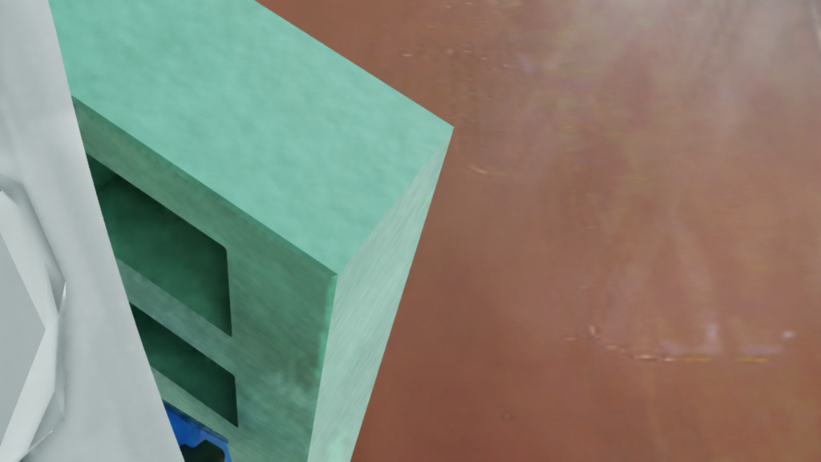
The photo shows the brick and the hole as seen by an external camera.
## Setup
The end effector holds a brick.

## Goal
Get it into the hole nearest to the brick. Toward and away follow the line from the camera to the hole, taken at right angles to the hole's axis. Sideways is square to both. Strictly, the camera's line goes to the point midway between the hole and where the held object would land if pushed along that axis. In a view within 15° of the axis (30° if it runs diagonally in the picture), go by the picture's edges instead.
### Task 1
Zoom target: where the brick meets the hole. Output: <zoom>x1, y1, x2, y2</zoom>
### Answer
<zoom>30, 42, 450, 462</zoom>
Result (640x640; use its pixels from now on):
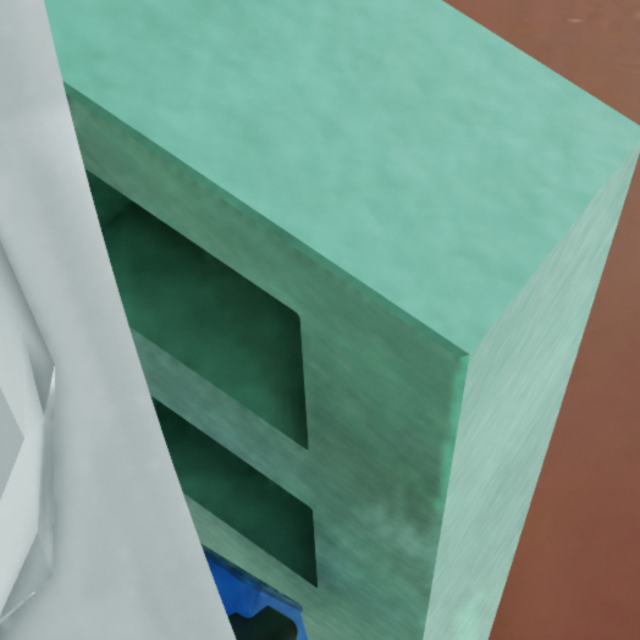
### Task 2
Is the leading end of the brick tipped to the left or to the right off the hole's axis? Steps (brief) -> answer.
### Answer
Leading end at (204, 547)
10 mm back along its center line: (162, 612)
If it were straight, that would be at (154, 607)
The difference has a component of 9.5 px to the right
At about 7.6 px/mm, that's 9.5 / 7.6 = 1.2 mm
Its tail end leans asin(1.2 / 10) = 7° that way, so its leading end points to the left
Final answer: Left
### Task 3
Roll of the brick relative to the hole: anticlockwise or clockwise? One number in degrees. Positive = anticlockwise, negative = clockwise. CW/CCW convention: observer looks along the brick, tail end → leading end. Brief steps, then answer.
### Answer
Across its leading end, its midline runs from (122, 497) to (288, 598)
Matched to the hole, that would run from (119, 495) to (290, 600)
So it's rolled about 6° anticlockwise
Final answer: 6
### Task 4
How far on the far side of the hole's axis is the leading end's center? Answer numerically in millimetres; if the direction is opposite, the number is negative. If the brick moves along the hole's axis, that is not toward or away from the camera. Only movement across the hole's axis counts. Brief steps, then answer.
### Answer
Leading end at (204, 547), hole at (208, 475)
Gap along the axis ≈ 8.5 mm
Pushed straight in, it lands at (244, 498)
Its miss has a component of 5.6 px nearer to the camera
Scale that way ≈ 1.62 px/mm
Offset = 5.6 / 1.62 = 3.5 mm
Final answer: -3.5
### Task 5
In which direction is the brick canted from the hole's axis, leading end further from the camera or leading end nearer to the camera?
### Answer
Nearer
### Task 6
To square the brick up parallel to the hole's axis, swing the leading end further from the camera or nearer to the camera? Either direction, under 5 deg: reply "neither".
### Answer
Further
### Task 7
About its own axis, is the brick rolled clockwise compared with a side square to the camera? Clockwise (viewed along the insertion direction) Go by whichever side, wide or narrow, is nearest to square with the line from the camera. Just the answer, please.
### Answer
No
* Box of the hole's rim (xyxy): [84, 348, 317, 588]
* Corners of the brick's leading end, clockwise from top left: (84, 476), (156, 516), (313, 612), (259, 583)
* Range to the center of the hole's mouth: 22.9 cm
